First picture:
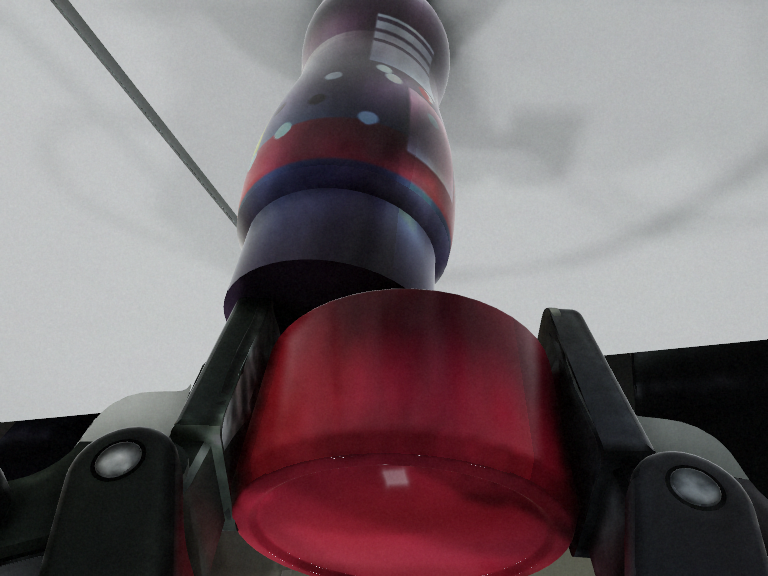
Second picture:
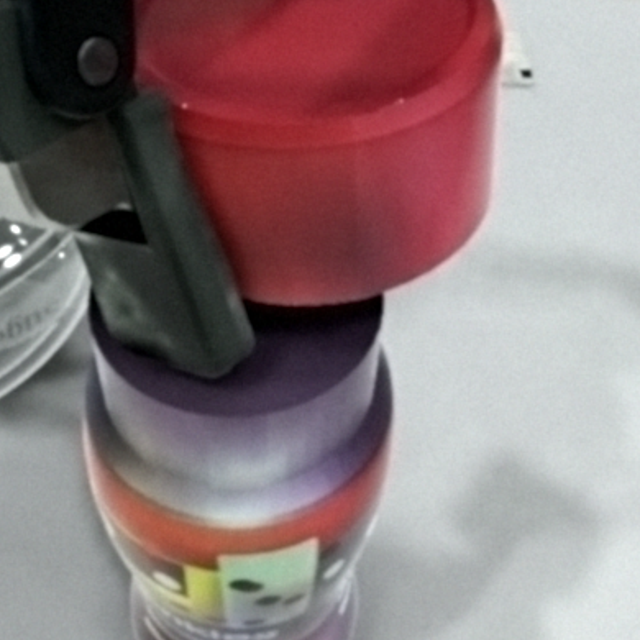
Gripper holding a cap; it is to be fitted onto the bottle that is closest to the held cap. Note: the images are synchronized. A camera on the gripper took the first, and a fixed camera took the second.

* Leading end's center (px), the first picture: (406, 386)
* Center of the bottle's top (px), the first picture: (328, 328)
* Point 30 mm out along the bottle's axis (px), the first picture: (300, 480)
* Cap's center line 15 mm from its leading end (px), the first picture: (401, 461)
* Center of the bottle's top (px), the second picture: (237, 292)
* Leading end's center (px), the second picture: (317, 177)
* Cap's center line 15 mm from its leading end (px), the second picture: (309, 88)
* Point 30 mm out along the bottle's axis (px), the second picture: (233, 131)
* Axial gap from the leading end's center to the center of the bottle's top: 11.3 mm
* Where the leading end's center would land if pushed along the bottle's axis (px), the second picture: (314, 232)
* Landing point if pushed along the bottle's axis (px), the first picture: (409, 335)

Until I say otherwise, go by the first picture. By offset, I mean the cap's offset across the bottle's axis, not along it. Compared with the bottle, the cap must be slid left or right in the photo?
Left

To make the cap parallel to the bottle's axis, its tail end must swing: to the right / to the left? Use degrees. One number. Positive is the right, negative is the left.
0

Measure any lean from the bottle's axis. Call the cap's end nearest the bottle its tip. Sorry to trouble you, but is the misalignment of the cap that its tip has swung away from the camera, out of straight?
Yes

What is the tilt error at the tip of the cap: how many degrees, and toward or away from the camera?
8° away from the camera
